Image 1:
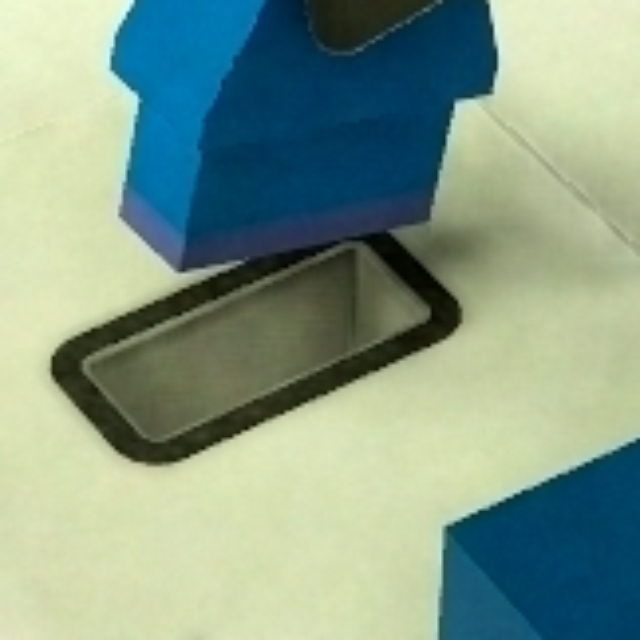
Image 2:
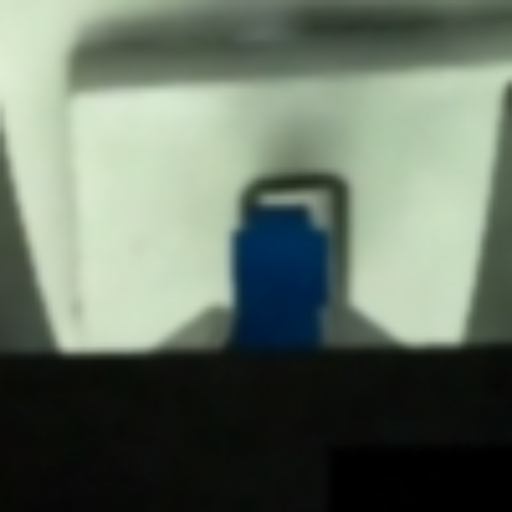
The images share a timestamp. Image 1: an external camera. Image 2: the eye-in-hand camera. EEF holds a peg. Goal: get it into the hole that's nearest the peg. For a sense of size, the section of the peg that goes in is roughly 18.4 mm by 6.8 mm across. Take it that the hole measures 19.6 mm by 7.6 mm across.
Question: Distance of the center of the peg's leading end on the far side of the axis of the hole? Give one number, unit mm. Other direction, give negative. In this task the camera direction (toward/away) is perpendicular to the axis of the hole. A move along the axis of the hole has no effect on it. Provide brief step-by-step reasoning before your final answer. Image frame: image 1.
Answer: Image 1: leading end at (275, 219), hole at (257, 338)
Image 2: leading end at (279, 285), hole at (295, 266)
Let g be the gap along the axis, d the offset away from image 1's camera, and s the offset to the right in image 1
s ≈ 0.9 mm
In image 1 it looks 7.1 mm out along the axis: 0.72 g + 0.69 d = 7.1
In image 2 it looks 1.6 mm out along the axis: 0.62 g - 0.52 d - 0.58 s = 1.6
Solving: g = 6.4 mm, d = 3.6 mm
So: 3.6

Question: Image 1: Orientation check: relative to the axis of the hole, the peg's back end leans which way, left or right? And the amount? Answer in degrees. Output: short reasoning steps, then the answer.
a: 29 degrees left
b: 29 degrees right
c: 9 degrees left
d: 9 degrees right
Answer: Leading end at (275, 219)
10 mm back along its center line: (304, 74)
If it were straight, that would be at (278, 91)
The difference has a component of 25.2 px right
At about 17.15 px/mm, that's 25.2 / 17.15 = 1.5 mm
Its back end leans asin(1.5 / 10) = 9° that way, so its leading end points left
So: d

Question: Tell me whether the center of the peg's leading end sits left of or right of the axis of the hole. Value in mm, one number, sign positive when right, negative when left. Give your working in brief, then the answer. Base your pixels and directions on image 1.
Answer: Leading end at (275, 219), hole at (257, 338)
Gap along the axis ≈ 6.4 mm
Pushed straight in, it lands at (274, 297)
Its miss has a component of 15.4 px right
Scale that way ≈ 16.6 px/mm
Offset = 15.4 / 16.6 = 0.9 mm
So: 0.9

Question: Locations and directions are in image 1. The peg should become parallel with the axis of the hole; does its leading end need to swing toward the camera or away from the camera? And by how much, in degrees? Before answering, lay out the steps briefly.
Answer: If it were straight, the peg would be seen about 48° from end-on
It's seen about 60° from end-on
Its back end leans 60 - 48 = 12° away from the camera, so its leading end points toward the camera
So: away, 12 degrees
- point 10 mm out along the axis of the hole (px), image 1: (260, 214)
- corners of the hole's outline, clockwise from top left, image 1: (85, 363), (356, 243), (427, 314), (153, 439)
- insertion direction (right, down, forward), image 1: [-0.04, 0.77, 0.64]
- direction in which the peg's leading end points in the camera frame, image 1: [-0.18, 0.87, 0.46]
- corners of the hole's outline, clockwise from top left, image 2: (260, 196), (328, 191), (328, 334), (263, 339)
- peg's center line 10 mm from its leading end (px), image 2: (280, 329)
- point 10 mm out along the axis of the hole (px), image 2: (305, 326)
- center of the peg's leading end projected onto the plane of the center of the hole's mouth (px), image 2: (273, 247)
